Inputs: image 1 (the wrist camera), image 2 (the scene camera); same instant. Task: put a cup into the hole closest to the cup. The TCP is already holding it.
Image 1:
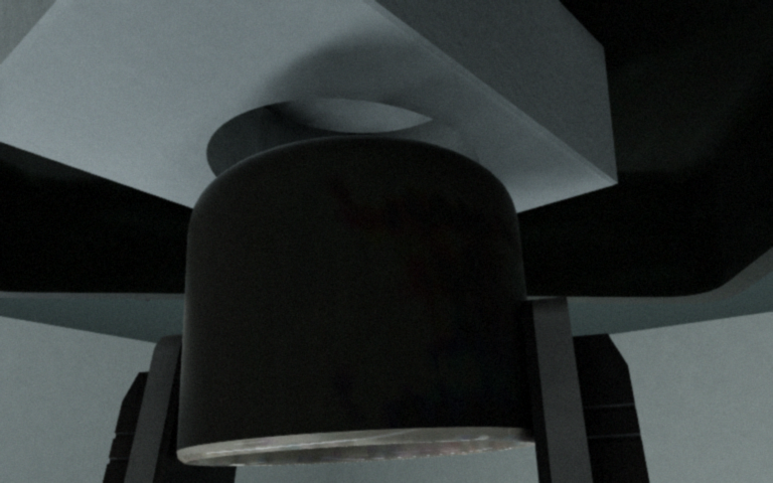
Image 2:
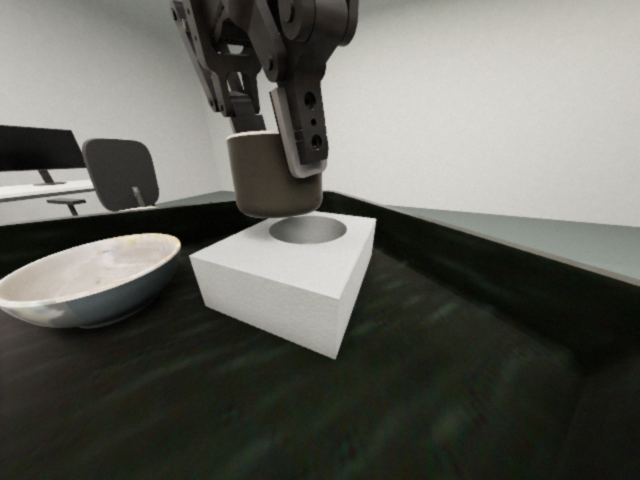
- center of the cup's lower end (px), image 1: (354,200)
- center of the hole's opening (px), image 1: (345,173)
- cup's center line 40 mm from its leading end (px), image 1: (363,427)
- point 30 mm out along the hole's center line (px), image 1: (337,308)
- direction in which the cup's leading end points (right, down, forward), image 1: [-0.05, -0.94, 0.35]
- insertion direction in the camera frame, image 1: [0.03, -0.94, 0.35]
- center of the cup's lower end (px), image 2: (282,210)
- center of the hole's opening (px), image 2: (308,227)
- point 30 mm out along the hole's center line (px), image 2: (307,186)
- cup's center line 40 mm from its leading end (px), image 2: (275,147)
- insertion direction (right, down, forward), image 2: [0.00, 0.91, 0.42]
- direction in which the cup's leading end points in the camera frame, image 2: [0.03, 0.94, 0.35]
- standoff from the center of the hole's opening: 14.3 mm
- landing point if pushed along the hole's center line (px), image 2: (283,229)
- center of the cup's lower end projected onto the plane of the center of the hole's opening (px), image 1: (358,131)
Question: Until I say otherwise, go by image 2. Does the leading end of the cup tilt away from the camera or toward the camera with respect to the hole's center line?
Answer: toward
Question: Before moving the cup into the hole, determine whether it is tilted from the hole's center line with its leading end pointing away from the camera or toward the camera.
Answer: toward
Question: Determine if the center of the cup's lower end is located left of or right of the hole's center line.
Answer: left
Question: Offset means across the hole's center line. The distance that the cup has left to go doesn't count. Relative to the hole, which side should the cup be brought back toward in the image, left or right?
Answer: Right
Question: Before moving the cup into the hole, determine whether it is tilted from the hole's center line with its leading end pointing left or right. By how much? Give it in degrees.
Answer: right, 1.4°
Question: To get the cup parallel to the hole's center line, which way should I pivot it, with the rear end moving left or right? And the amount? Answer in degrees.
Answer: right, 1.4°
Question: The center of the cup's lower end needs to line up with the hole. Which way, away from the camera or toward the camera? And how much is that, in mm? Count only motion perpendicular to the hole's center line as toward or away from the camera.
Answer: away, 1.7 mm
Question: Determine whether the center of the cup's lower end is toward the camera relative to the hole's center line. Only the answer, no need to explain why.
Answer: yes
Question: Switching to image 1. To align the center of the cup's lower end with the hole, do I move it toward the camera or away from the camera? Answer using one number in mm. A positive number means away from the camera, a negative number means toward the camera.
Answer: 18.1
